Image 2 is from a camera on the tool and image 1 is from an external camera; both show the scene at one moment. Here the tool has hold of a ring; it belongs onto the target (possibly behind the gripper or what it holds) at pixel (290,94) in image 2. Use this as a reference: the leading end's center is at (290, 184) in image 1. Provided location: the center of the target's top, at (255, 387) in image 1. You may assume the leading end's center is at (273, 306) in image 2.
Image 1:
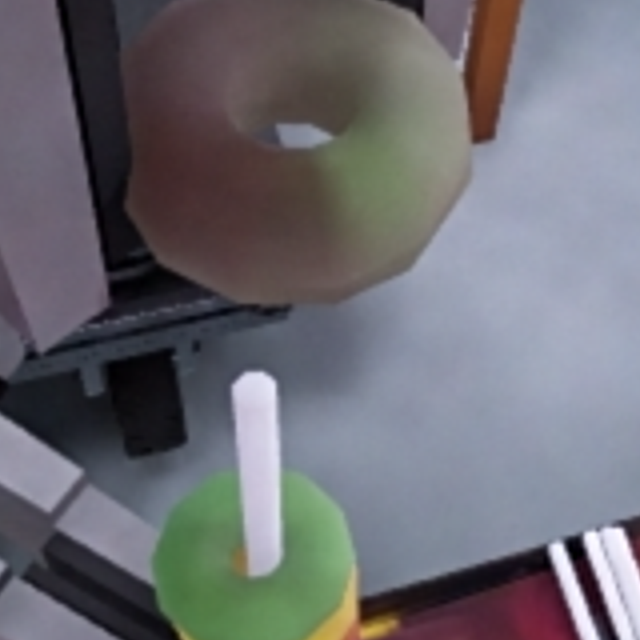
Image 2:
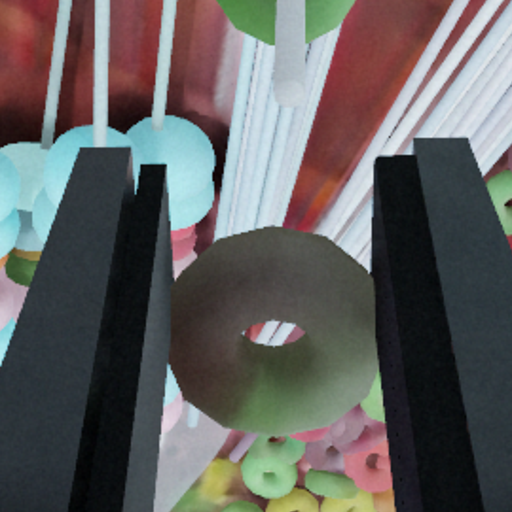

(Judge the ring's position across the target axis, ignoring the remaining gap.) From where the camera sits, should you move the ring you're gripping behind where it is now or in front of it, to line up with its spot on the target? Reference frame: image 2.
In front
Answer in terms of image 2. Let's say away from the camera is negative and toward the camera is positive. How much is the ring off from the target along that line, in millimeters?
-5 mm
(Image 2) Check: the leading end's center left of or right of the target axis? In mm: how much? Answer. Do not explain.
2 mm left
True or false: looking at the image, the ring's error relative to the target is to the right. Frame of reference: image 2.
False
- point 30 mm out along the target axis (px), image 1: (246, 103)
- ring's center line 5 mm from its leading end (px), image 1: (291, 119)
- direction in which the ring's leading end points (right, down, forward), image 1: [-0.14, 0.59, 0.80]
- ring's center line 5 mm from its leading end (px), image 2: (273, 342)
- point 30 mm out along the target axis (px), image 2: (293, 260)
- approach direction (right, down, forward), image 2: [0.08, -0.58, 0.81]
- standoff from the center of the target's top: 29 mm
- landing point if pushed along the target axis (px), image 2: (274, 141)
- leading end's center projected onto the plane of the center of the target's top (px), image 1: (287, 446)
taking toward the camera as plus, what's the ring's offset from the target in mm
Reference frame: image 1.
+5 mm
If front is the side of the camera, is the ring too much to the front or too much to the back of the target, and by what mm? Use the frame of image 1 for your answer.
Too much to the front, 5 mm.
